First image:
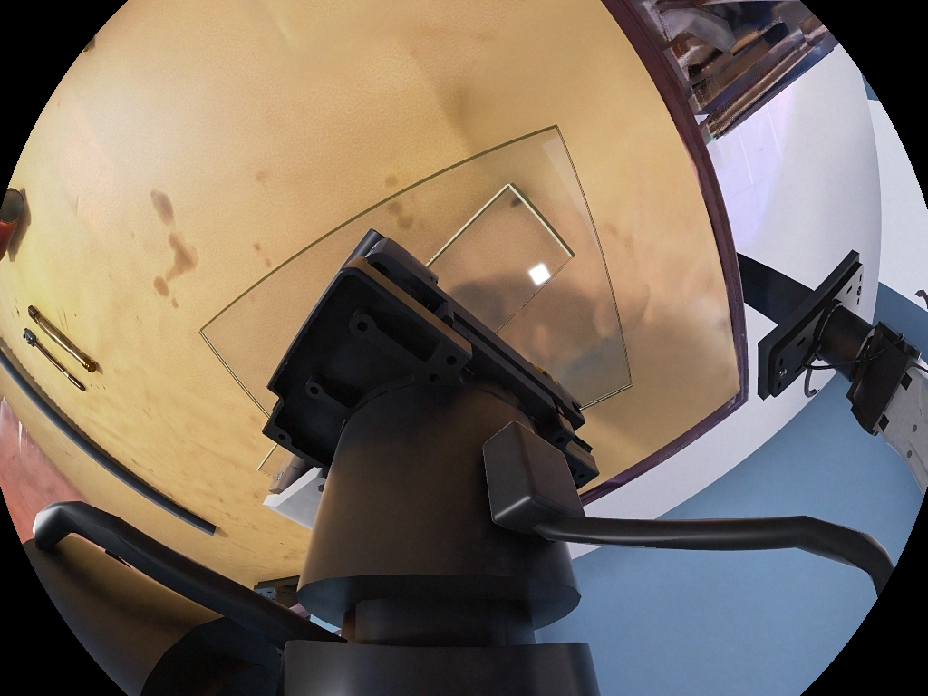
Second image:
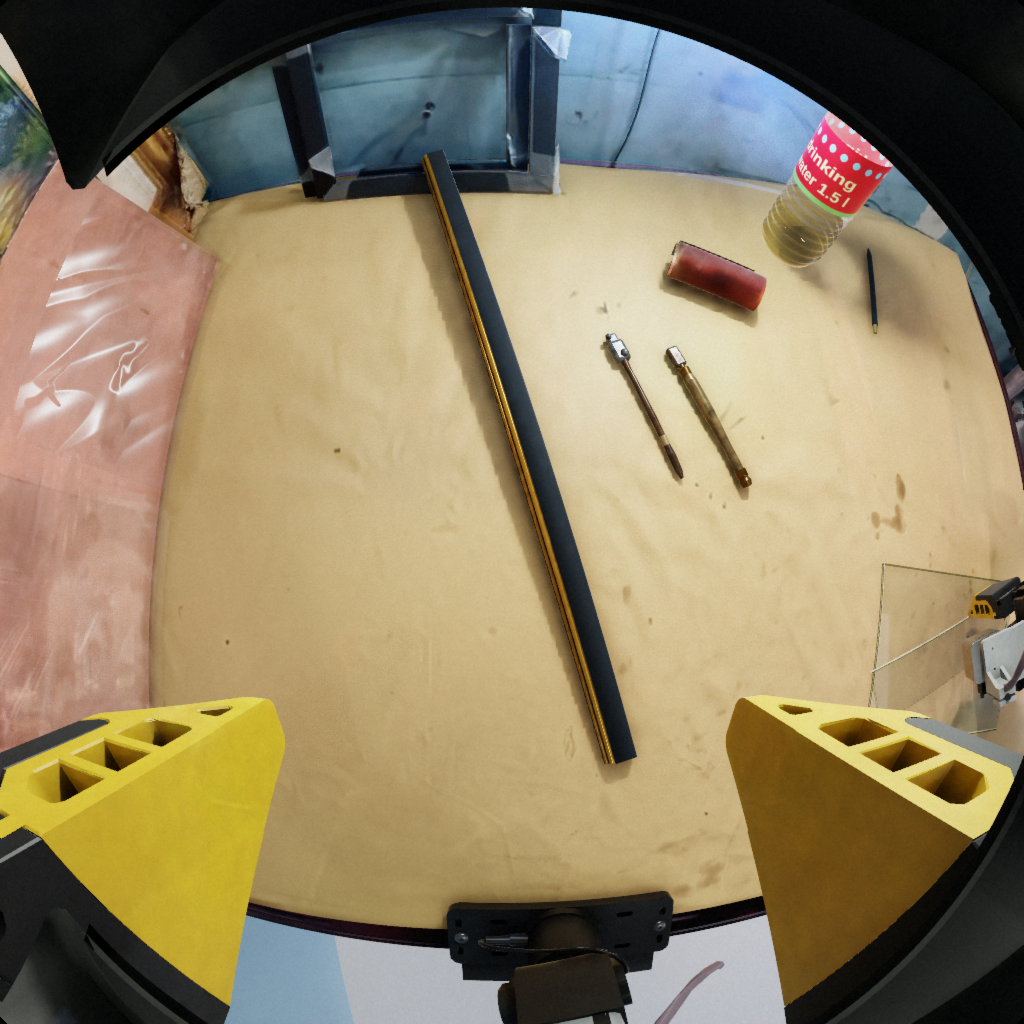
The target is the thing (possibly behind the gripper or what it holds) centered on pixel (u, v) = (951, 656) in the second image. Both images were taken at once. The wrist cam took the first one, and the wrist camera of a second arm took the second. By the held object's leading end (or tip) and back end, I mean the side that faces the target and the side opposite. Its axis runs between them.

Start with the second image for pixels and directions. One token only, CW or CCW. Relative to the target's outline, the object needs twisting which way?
CW
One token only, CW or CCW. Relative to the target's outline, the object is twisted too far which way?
CCW
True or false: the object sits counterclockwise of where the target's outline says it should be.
True.
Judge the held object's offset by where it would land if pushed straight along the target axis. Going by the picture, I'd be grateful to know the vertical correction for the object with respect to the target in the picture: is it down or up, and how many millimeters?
Down, 3.1 mm
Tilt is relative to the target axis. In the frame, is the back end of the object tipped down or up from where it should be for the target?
up
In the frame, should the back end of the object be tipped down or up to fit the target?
down
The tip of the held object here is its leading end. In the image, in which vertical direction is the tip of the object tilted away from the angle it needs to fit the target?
Down
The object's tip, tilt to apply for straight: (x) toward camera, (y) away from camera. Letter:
y
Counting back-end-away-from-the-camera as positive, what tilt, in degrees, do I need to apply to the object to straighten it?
-2 degrees
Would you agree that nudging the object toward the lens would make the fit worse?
Yes
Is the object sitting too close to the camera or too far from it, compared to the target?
Too close
